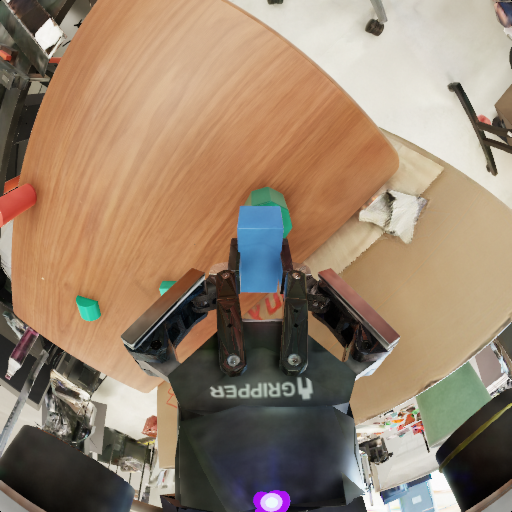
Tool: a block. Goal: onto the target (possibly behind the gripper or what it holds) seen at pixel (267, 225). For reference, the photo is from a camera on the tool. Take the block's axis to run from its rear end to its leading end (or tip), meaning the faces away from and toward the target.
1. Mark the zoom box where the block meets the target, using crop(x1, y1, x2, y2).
crop(170, 140, 300, 270)
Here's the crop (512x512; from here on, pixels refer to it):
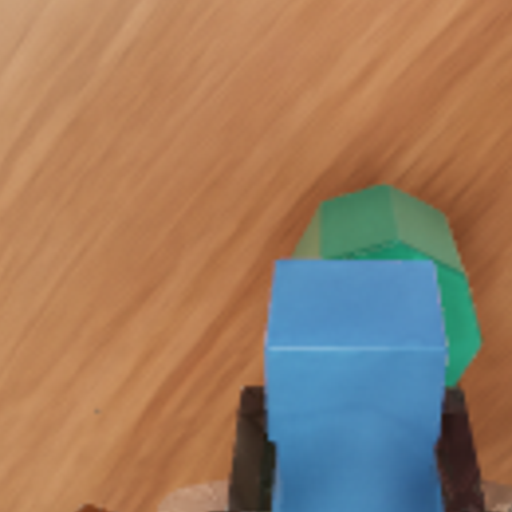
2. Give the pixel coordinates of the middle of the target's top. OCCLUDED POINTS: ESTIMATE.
[385, 335]
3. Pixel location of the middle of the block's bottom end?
[350, 390]
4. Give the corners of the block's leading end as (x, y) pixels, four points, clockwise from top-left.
[274, 256], [434, 259], [414, 501], [280, 500]
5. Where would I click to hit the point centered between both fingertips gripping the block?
[351, 427]
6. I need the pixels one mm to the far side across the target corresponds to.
4.5
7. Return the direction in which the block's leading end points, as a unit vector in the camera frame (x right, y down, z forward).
[0.00, -0.65, 0.76]
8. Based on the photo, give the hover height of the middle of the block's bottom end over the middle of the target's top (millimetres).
6.5
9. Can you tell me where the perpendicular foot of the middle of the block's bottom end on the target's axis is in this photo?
[387, 349]
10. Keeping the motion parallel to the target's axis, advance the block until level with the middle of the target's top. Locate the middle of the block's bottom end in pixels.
[350, 375]
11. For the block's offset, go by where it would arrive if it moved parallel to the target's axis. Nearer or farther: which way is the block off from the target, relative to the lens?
Farther
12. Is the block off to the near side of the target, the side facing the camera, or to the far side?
far
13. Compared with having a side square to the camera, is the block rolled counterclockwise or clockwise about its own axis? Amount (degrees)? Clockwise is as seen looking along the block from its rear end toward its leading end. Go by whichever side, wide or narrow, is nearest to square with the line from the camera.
2° clockwise
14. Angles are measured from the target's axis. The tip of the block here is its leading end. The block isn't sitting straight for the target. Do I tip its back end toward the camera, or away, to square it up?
Toward
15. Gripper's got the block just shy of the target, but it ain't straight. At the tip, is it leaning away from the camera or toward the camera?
Toward
